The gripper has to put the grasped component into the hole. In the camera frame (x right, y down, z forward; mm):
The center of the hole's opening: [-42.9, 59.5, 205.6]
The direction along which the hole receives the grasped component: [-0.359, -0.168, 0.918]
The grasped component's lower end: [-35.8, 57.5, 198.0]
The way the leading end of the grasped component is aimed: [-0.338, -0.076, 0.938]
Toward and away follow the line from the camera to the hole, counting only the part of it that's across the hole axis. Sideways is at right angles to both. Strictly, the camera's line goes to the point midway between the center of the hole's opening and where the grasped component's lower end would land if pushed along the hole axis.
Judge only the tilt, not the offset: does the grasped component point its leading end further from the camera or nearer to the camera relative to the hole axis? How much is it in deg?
further, 5 degrees
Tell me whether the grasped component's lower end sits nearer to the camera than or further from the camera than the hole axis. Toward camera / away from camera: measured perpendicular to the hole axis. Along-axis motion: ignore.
nearer
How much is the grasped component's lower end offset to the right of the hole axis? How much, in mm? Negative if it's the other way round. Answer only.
+4.9
